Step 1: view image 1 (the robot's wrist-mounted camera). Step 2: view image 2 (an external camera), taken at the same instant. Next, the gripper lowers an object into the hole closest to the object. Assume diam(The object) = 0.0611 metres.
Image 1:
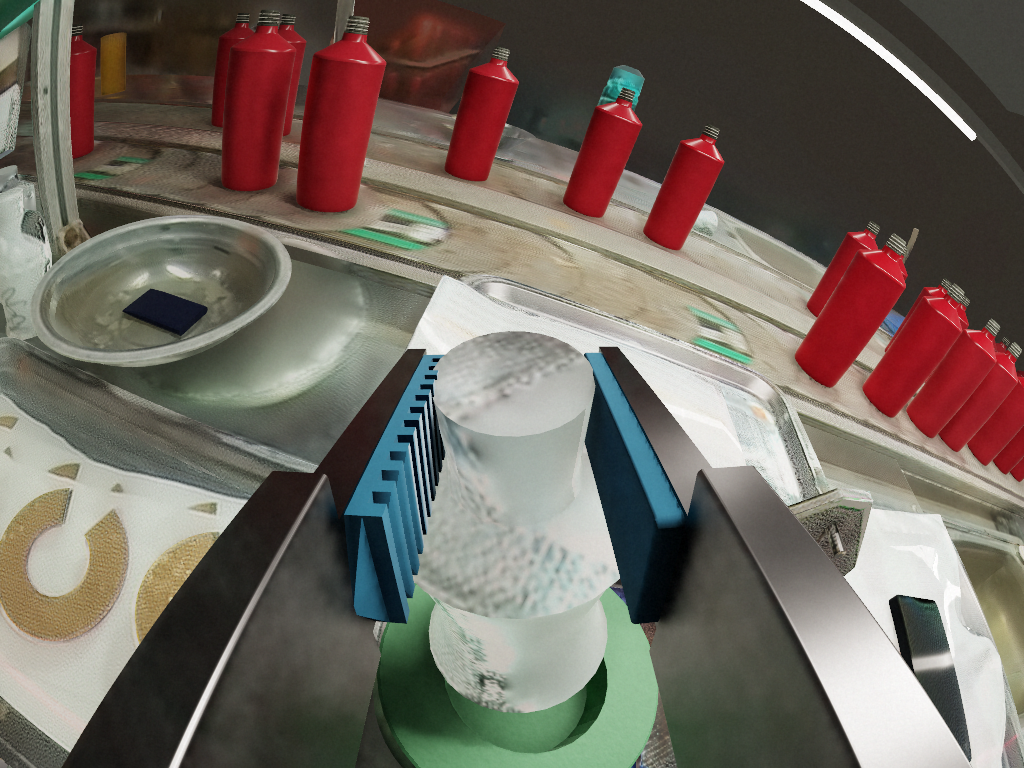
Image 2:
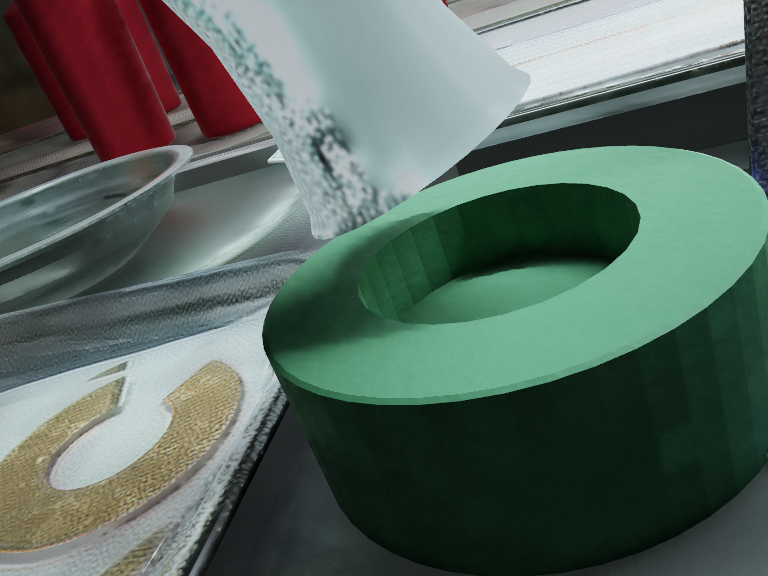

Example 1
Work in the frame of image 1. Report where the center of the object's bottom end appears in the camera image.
(518, 628)
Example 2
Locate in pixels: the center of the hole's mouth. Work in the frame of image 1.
(529, 672)
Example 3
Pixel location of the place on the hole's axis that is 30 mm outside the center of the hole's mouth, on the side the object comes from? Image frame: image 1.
(558, 649)
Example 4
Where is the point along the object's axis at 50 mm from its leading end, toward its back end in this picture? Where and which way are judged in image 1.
(516, 560)
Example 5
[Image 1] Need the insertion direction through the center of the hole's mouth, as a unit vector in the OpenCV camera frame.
[-0.28, 0.74, 0.61]
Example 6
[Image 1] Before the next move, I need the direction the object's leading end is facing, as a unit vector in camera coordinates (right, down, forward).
[0.02, 0.77, 0.64]
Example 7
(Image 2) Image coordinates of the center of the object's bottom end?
(415, 153)
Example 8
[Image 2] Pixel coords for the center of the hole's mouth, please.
(491, 245)
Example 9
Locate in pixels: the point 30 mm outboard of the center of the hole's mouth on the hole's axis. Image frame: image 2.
(454, 121)
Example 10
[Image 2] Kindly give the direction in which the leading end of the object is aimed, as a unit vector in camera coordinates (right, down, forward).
[0.59, 0.74, 0.32]
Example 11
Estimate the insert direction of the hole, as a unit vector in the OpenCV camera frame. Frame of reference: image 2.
[0.32, 0.85, 0.41]
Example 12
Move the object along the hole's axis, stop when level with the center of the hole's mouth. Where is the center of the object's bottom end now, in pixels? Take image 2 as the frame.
(444, 241)
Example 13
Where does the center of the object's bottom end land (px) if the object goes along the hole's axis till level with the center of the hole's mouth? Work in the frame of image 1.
(500, 647)
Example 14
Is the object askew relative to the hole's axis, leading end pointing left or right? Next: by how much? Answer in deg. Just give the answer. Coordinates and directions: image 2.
Right, 17.4°
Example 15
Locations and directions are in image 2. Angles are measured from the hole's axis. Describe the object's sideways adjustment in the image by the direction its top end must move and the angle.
Right, 17.4°
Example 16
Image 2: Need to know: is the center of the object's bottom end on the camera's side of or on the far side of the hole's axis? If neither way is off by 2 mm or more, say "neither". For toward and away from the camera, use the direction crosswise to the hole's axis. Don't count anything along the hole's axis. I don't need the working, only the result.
Far side
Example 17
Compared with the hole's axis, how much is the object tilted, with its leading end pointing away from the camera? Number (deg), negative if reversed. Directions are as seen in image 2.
-2.5
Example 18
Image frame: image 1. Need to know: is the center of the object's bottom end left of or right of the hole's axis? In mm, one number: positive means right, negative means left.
-11.7
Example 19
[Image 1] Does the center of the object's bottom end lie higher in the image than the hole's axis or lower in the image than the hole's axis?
Higher
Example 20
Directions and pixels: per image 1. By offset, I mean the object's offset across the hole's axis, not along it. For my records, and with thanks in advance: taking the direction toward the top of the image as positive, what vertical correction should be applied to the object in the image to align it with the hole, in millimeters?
-9.5 mm
